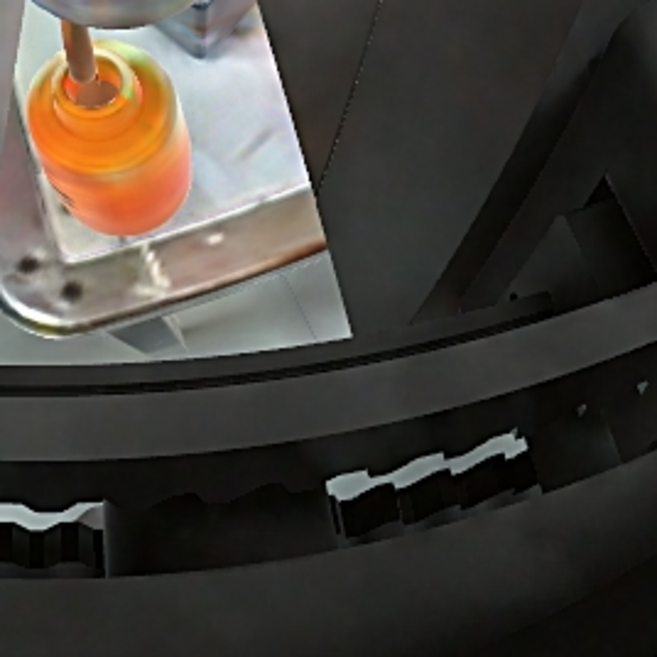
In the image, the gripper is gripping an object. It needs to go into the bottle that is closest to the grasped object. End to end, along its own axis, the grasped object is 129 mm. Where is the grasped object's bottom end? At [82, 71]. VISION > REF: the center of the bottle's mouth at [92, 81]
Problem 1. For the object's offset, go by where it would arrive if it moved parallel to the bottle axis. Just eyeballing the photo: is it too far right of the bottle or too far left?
It's too far left.
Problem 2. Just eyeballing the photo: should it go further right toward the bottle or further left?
It should go further right.
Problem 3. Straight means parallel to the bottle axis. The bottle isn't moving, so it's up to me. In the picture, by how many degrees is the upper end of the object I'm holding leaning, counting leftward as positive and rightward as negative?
-7.2°
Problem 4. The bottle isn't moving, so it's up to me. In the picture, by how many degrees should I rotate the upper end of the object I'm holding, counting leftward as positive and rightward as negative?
7.2°
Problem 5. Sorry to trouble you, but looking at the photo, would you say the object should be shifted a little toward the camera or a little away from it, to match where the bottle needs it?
away
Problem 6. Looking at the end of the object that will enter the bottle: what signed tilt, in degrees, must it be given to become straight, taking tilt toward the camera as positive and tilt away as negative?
7.5°
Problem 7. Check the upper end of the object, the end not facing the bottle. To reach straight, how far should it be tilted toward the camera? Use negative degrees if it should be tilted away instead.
-7.5°
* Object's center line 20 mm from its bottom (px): [86, 46]
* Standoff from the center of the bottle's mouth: 14.5 mm
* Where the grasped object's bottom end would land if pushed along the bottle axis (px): [89, 91]
